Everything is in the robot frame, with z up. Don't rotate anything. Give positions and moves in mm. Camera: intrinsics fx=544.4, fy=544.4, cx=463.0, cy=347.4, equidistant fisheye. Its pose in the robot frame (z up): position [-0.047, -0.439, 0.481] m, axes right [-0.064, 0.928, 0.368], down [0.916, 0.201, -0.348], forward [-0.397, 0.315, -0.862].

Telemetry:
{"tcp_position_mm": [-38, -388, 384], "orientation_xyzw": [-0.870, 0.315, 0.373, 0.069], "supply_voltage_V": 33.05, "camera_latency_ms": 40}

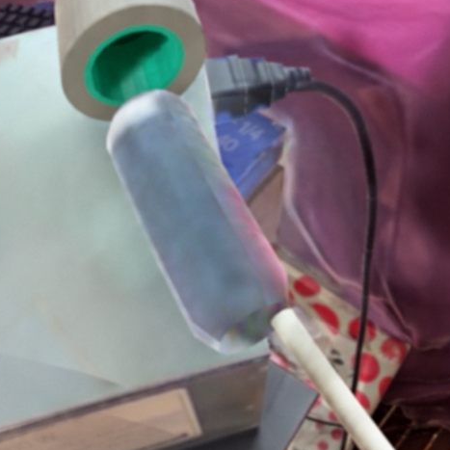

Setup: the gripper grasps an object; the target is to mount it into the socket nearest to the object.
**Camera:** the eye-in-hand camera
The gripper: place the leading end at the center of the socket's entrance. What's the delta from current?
[-12, -8, 5]
